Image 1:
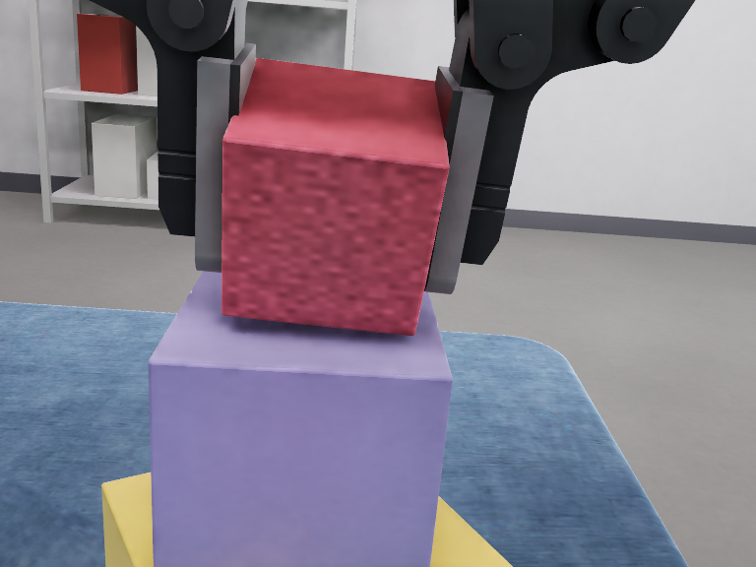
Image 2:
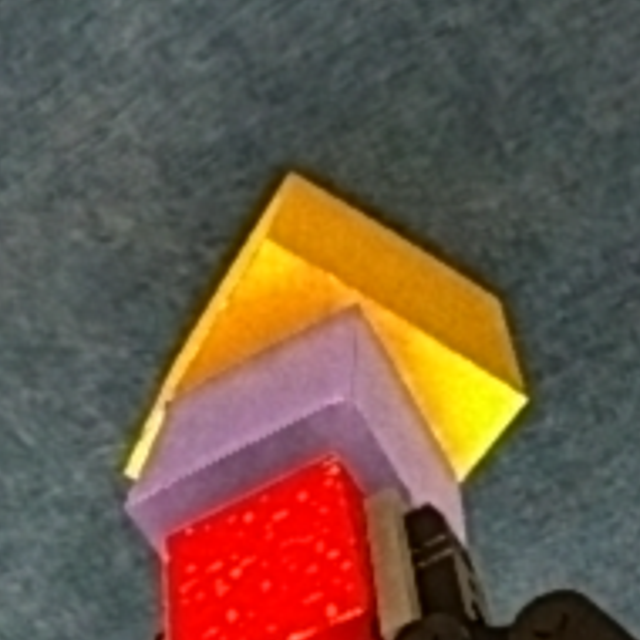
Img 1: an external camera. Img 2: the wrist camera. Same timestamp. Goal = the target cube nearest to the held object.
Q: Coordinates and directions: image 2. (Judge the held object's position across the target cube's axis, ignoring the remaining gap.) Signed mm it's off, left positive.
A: 1 mm
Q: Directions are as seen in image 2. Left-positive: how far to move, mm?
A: -1 mm
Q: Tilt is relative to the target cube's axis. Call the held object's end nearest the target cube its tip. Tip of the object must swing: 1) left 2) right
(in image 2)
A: 2
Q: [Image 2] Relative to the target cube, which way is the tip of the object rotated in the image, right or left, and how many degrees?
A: Left, 12.4 degrees
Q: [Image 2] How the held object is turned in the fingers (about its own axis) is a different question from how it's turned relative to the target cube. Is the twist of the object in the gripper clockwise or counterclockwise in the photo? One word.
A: clockwise
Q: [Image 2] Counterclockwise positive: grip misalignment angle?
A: -1.8°
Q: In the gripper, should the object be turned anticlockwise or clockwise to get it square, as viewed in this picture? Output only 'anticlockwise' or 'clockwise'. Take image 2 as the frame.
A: anticlockwise
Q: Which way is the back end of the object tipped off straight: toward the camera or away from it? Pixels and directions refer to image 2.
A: The back end is tipped away from the camera.
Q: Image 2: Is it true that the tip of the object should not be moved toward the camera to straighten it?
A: Yes
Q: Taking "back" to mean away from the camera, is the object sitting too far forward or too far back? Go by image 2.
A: too far forward
